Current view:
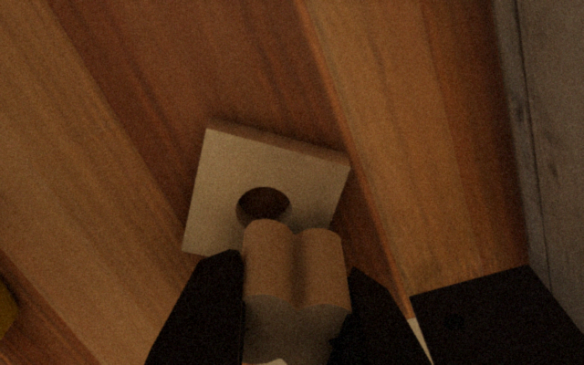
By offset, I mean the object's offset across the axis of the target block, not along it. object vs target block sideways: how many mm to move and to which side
7.0 mm, left
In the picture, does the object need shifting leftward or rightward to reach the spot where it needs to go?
It needs shifting leftward.
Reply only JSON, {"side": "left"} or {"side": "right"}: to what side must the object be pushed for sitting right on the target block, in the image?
{"side": "left"}
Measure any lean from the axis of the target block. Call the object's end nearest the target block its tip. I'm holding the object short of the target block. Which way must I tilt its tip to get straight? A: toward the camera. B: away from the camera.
B
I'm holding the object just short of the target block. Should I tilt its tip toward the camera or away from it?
Away from the camera.
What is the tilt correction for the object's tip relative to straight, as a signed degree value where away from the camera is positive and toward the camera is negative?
+4.7°
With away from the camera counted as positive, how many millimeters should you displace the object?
-5.5 mm
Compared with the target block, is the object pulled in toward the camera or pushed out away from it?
Pushed out
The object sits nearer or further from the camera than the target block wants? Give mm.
Further, 5.5 mm.
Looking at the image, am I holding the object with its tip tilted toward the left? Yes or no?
No
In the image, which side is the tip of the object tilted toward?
Right
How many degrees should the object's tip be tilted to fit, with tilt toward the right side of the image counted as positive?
-1.6°
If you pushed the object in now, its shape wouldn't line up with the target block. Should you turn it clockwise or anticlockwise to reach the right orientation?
Turn it clockwise.
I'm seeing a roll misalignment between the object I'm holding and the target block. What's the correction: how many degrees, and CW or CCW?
3.0° CW
